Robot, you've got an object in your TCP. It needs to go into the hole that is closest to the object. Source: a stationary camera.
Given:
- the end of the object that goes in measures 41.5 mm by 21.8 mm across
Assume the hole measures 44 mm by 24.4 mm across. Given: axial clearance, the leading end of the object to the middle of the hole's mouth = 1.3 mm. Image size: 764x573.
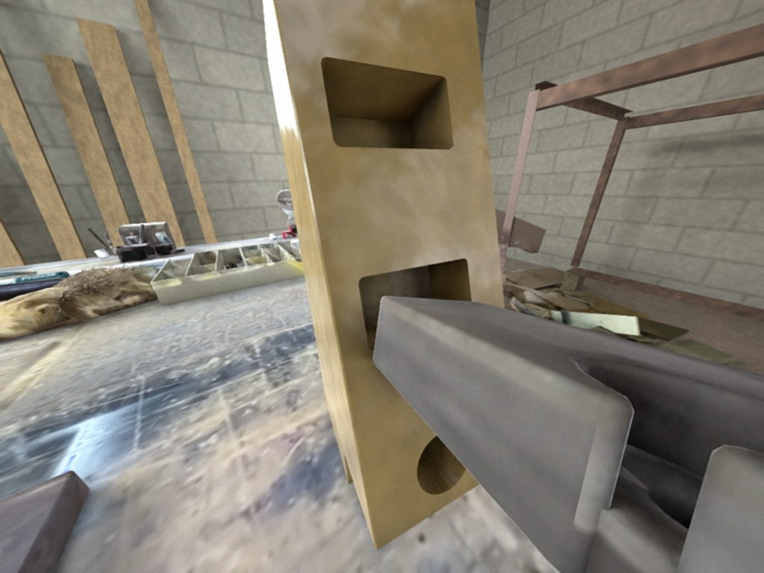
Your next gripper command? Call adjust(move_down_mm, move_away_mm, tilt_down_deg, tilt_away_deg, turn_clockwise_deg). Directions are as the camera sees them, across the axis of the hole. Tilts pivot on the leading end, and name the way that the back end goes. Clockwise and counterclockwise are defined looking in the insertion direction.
adjust(-8.8, -4.2, -3, -2, -15)
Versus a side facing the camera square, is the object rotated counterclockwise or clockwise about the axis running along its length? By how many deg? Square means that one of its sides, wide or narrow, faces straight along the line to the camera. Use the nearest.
22° counterclockwise
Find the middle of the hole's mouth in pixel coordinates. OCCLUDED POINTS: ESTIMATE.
(422, 301)
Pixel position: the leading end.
(426, 328)
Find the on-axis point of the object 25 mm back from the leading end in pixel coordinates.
(482, 356)
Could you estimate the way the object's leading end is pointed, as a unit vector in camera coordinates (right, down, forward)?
[-0.39, -0.12, 0.91]
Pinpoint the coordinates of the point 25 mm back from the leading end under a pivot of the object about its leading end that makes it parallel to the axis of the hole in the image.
(481, 350)
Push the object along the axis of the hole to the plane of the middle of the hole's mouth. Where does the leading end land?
(424, 327)
